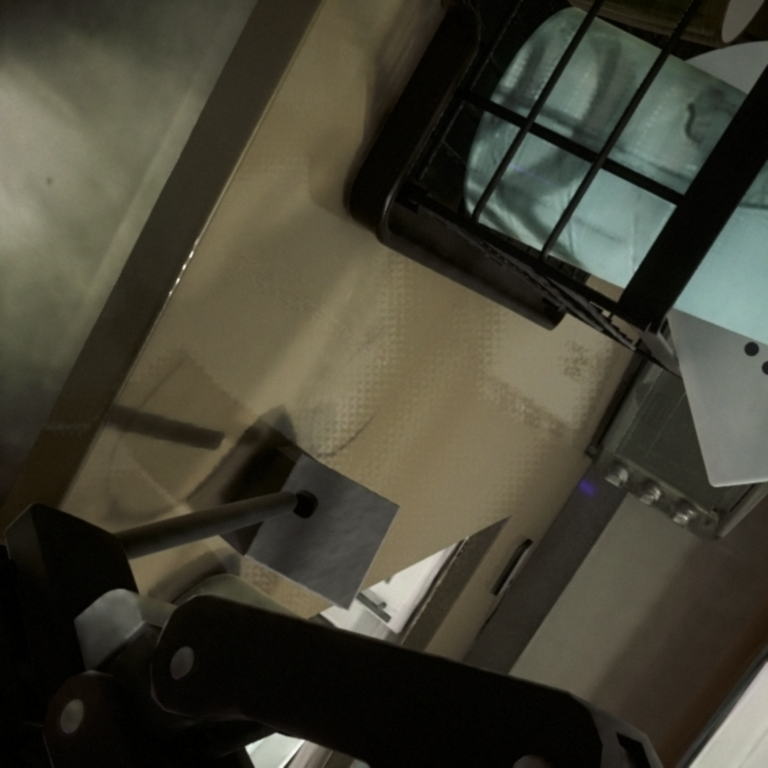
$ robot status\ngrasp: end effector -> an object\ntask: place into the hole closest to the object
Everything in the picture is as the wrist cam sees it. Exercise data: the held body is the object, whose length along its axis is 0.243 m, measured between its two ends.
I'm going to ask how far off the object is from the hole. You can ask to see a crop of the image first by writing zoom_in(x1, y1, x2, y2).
zoom_in(230, 450, 330, 550)
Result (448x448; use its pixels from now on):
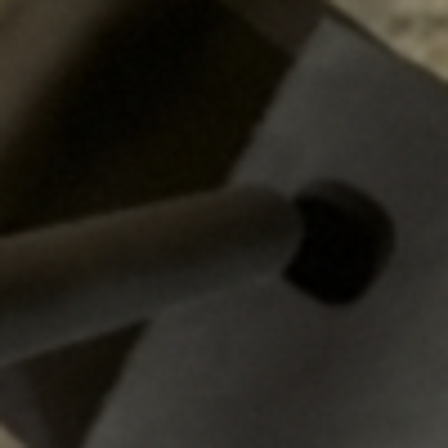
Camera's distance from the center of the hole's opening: 31.4 cm

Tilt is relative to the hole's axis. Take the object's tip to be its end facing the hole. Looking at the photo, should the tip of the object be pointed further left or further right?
It should be pointed further left.
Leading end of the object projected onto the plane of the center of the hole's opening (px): (254, 239)
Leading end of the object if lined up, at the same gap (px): (342, 231)
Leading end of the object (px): (262, 230)

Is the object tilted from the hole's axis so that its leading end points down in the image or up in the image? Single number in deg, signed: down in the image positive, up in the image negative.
-9

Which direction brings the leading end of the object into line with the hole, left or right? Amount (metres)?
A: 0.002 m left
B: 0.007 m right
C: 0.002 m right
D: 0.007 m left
B

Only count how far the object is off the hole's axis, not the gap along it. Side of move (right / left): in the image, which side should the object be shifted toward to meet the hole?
Right
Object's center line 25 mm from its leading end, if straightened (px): (284, 201)

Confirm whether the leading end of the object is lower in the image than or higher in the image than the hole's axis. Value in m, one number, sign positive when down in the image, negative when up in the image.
0.000

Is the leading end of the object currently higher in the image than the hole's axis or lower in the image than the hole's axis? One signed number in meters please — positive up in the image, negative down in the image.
0.000
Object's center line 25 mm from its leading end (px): (176, 253)

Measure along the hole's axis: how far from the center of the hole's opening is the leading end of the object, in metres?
Can't tell exactly from nearly end-on: probably 0.000 to 0.025 m. A side view would help.
